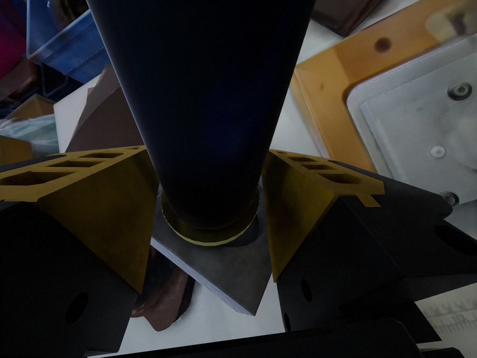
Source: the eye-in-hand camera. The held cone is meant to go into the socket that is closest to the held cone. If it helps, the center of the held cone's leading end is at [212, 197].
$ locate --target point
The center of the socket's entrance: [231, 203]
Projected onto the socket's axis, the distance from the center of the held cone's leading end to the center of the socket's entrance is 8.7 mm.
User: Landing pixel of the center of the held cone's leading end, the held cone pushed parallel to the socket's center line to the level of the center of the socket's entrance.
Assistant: [211, 204]
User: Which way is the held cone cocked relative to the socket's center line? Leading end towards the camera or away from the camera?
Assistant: away
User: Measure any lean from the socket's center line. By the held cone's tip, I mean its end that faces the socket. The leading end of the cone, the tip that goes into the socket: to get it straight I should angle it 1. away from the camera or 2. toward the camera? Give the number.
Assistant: 2
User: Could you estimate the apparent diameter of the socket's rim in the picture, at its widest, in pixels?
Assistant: 84 px
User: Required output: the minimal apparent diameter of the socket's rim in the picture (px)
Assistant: 74 px
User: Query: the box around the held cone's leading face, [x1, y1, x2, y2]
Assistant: [164, 161, 256, 245]
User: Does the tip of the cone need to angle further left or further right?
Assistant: Further left
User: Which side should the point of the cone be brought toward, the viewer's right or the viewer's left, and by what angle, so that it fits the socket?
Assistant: The viewer's left, 4°
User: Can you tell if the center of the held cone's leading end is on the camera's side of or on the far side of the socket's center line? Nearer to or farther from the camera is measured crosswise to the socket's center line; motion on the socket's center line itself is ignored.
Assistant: camera's side
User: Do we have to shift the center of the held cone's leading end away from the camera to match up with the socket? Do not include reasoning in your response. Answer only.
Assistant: yes
